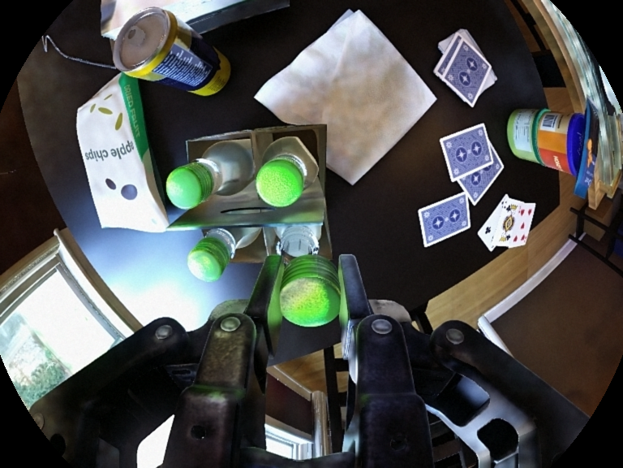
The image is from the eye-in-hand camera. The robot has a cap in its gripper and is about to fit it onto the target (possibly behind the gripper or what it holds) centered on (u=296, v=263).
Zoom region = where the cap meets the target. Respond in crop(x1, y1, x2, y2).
crop(240, 160, 410, 330)
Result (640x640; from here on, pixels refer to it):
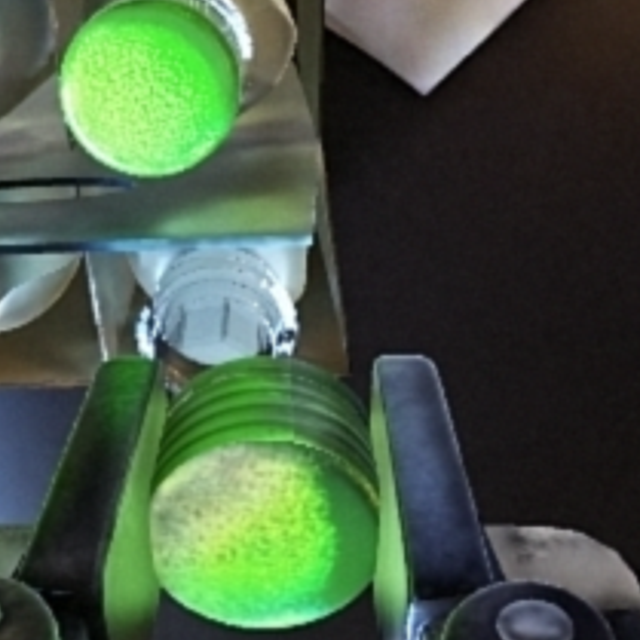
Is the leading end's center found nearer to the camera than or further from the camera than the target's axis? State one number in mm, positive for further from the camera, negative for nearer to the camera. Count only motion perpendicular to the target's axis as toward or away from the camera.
-13.5
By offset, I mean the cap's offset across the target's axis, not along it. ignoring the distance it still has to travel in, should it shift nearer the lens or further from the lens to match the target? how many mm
further from the lens, 13.5 mm
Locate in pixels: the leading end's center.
(264, 451)
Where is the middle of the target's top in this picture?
(212, 391)
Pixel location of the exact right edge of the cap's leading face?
(374, 453)
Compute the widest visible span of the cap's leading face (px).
219
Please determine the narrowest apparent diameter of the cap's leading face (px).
181
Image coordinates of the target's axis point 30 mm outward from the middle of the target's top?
(204, 510)
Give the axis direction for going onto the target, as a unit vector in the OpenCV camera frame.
[-0.02, -0.41, 0.91]
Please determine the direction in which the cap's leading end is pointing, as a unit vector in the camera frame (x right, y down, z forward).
[0.00, -0.38, 0.93]
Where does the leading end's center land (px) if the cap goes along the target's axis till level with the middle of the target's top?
(261, 317)
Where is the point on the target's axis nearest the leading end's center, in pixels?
(202, 535)
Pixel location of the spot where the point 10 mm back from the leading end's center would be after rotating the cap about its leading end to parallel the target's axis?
(266, 504)
